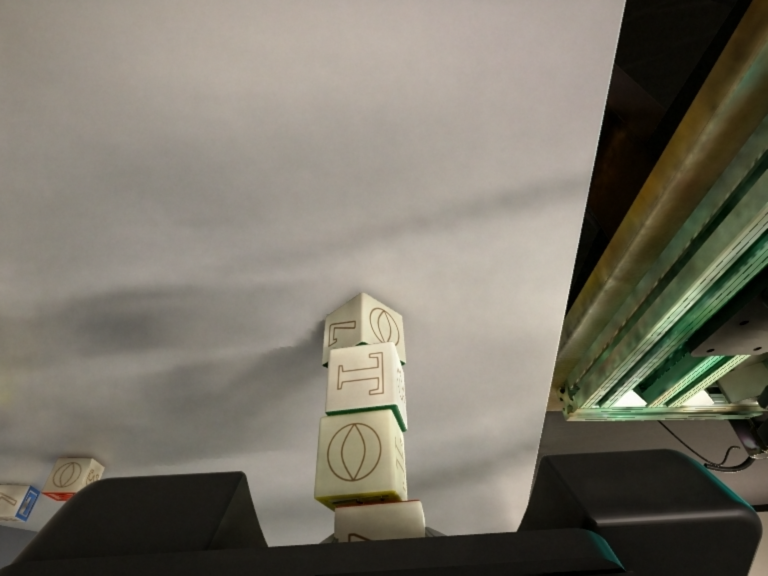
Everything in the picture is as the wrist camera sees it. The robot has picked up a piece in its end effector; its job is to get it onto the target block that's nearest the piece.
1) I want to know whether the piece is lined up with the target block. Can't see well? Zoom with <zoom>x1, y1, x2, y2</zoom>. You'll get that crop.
<zoom>290, 356, 510, 576</zoom>
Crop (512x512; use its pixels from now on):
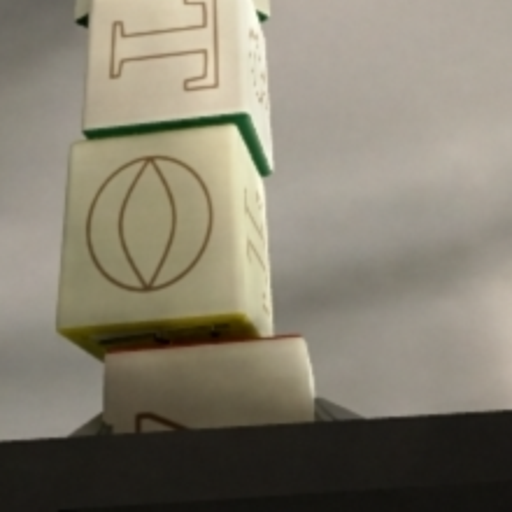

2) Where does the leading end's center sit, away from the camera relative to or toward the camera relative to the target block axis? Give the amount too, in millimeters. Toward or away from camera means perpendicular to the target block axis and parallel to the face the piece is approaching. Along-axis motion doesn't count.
Toward, 0.1 mm

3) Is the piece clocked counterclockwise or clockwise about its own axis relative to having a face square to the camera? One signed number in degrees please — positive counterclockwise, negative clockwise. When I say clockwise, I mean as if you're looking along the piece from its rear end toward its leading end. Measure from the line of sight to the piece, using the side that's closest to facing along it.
6

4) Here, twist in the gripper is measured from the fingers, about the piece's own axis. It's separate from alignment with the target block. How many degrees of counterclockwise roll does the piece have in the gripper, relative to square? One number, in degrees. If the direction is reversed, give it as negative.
8

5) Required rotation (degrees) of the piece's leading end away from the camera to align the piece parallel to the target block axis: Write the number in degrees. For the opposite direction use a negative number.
0

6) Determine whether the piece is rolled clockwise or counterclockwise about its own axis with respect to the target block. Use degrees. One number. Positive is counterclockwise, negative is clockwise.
-5

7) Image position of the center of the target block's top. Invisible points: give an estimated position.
[171, 346]

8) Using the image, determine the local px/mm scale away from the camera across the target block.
1.4

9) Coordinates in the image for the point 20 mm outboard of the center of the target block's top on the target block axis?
[171, 499]

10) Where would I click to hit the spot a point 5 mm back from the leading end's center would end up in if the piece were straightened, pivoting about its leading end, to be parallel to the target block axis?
[216, 396]
